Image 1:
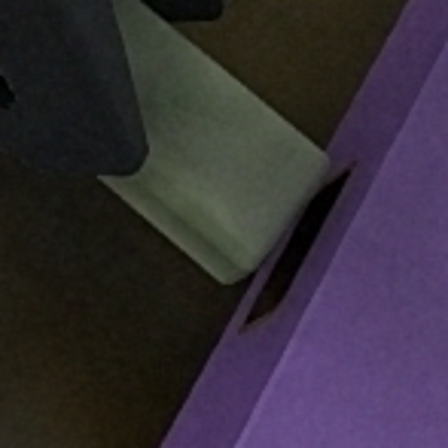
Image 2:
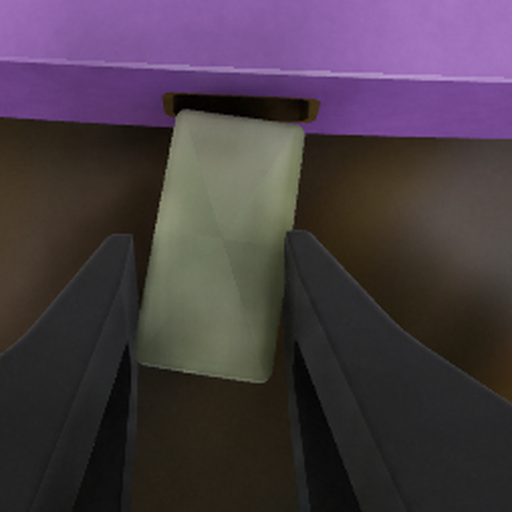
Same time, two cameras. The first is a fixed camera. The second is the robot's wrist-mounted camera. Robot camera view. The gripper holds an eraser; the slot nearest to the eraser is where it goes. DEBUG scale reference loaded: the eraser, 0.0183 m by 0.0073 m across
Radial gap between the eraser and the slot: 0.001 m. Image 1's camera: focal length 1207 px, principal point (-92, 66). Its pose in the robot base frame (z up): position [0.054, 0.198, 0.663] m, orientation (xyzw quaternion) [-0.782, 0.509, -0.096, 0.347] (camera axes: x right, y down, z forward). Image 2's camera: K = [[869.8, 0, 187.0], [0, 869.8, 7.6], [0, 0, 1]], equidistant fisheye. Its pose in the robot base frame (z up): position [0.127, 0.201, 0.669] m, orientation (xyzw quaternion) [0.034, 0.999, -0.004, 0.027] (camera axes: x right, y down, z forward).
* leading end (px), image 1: (282, 225)
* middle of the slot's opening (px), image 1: (297, 247)
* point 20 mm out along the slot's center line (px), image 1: (148, 143)
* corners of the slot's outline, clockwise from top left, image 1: (314, 193), (354, 165), (278, 307), (240, 328)
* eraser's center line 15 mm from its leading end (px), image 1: (176, 135)
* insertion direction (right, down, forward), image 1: [0.81, 0.58, -0.11]
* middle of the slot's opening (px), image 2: (240, 108)
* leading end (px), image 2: (241, 123)
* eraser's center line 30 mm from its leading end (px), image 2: (208, 329)
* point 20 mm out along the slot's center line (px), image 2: (234, 241)
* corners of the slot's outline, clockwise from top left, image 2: (170, 93), (312, 99), (306, 121), (173, 115)
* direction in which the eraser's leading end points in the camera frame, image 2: [0.17, -0.87, 0.46]
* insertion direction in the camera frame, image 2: [0.06, -0.89, 0.45]
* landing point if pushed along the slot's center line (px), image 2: (242, 102)
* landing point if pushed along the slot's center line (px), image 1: (306, 241)

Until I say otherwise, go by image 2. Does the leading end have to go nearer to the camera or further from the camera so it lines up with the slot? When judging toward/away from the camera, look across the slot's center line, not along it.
further

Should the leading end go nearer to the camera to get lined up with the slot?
no

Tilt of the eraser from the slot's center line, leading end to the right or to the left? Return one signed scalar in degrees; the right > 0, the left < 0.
6

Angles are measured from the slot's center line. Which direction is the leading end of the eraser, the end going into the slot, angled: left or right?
right

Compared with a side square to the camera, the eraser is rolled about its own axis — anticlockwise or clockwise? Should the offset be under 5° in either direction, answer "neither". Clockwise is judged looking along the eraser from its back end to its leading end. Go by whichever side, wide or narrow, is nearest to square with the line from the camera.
neither

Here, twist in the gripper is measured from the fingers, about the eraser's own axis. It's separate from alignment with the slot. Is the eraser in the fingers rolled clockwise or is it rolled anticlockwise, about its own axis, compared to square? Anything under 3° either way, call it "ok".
ok

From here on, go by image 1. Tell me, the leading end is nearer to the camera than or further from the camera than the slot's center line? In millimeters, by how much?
nearer, 2.1 mm

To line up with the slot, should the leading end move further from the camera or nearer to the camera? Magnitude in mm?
further, 2.1 mm

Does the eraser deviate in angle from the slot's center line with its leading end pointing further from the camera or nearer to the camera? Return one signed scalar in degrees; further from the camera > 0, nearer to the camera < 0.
-2

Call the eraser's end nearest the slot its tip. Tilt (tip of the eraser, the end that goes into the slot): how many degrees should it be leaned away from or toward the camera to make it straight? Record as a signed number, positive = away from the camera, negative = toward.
2°
